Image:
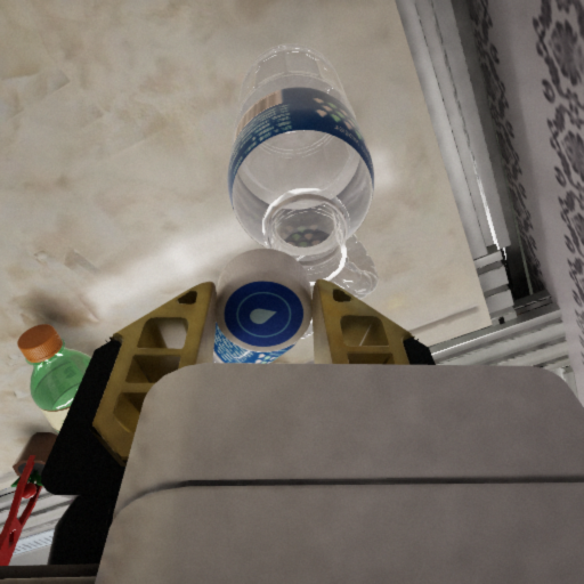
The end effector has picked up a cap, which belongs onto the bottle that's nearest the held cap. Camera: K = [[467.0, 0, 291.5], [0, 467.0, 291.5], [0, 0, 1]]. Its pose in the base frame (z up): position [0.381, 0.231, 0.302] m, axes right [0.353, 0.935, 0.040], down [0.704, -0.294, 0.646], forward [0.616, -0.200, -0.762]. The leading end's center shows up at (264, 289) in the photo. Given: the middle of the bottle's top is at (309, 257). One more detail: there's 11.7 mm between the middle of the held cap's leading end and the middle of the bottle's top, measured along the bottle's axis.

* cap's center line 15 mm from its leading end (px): (263, 314)
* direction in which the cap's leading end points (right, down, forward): [-0.05, -0.52, 0.86]
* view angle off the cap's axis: 31°
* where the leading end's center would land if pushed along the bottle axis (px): (264, 268)
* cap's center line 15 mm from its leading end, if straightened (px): (263, 321)
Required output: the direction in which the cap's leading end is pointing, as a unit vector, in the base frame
[0.15, -0.06, -0.99]
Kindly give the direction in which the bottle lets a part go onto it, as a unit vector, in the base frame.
[0.00, 0.00, -1.00]
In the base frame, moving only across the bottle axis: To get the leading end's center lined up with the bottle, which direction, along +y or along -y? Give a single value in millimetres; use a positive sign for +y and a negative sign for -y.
16.3
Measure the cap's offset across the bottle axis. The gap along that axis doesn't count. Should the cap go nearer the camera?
Yes
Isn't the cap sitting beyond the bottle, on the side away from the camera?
Yes
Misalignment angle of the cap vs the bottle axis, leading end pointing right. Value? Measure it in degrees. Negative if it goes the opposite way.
-1
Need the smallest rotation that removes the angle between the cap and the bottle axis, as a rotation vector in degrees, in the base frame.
[4, 9, 0]
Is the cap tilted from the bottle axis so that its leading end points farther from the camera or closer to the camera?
farther
